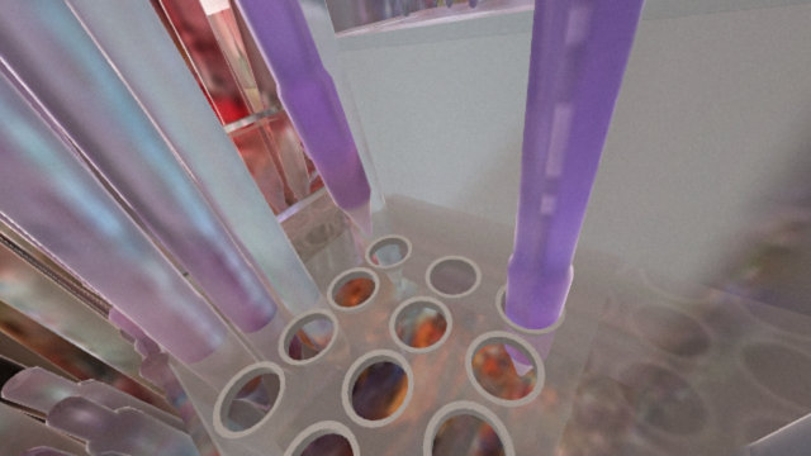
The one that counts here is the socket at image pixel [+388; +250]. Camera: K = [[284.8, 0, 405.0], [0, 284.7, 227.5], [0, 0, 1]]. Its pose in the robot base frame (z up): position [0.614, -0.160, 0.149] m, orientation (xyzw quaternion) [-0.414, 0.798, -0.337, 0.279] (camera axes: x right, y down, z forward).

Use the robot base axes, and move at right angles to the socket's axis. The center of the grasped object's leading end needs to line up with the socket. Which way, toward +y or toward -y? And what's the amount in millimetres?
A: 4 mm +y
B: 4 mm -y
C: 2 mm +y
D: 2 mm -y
D

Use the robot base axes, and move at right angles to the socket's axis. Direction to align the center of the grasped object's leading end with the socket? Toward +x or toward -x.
-x

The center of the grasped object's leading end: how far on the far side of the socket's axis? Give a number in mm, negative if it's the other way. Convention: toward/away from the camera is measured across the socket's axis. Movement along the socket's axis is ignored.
+8

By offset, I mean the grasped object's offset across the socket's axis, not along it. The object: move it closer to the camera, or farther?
Closer

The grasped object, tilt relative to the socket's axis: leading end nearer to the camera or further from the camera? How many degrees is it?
4° further

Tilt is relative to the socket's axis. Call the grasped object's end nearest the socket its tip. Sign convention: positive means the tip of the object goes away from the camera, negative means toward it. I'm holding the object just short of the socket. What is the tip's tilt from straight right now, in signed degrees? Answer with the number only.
4

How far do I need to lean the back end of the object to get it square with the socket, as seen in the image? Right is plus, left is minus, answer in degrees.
4°

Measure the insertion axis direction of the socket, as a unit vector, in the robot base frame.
[0.00, 0.00, -1.00]

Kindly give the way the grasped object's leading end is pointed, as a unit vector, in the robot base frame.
[0.05, -0.09, -0.99]
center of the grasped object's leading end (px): (370, 236)
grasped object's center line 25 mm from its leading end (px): (339, 166)
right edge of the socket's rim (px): (407, 244)
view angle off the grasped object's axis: 48°
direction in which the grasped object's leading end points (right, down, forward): [0.22, 0.70, 0.68]
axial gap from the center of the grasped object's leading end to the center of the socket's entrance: 1 mm
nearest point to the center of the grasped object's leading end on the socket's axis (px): (387, 248)
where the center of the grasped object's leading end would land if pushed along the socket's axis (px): (371, 238)
